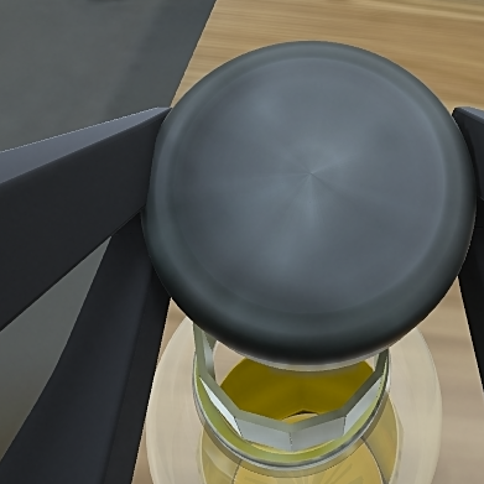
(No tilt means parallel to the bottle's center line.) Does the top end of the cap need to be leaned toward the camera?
No
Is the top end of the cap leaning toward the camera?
Yes
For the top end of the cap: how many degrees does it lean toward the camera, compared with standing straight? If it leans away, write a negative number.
+15.7°
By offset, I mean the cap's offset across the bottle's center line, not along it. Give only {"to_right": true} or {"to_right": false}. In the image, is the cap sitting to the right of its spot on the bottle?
{"to_right": true}
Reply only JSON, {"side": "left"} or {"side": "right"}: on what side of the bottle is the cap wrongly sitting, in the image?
{"side": "right"}
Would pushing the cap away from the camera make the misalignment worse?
Yes
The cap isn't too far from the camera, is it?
Yes, it is.
